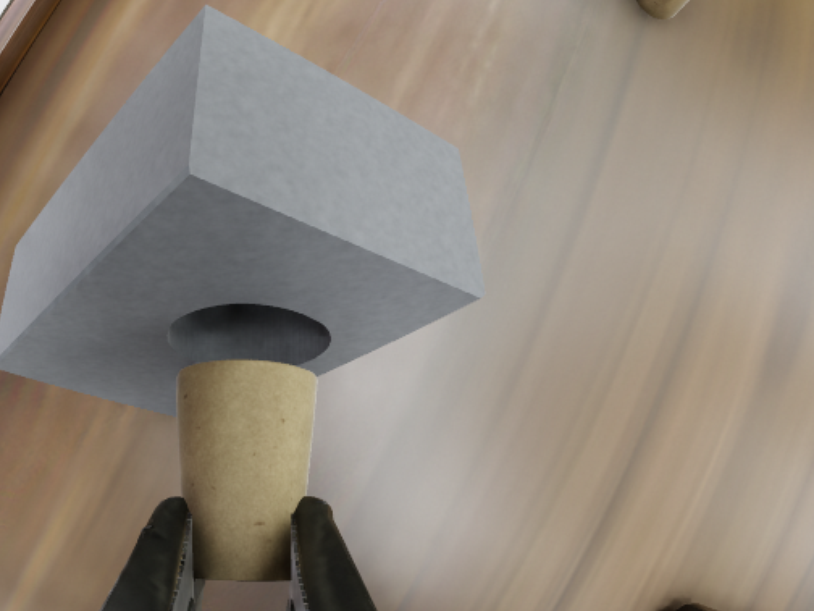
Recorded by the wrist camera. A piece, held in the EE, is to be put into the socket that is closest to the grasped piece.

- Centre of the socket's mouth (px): (248, 340)
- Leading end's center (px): (246, 378)
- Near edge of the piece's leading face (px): (247, 358)
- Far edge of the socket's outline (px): (247, 370)
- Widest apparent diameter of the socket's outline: 163 px
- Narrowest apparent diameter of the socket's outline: 67 px
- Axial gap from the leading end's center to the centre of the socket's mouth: 7.7 mm

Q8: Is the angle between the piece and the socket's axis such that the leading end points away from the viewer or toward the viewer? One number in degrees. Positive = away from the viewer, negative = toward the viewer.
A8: -6

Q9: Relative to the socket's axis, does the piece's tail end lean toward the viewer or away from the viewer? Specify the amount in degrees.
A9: Away, 6°

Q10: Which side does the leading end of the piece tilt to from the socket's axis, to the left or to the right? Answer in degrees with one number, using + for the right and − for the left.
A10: 0

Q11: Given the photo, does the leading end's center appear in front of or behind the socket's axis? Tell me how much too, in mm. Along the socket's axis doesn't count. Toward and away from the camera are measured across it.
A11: In front, 3.1 mm

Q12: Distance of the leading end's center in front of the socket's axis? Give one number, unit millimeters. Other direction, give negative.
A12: 3.1
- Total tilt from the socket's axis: 6°
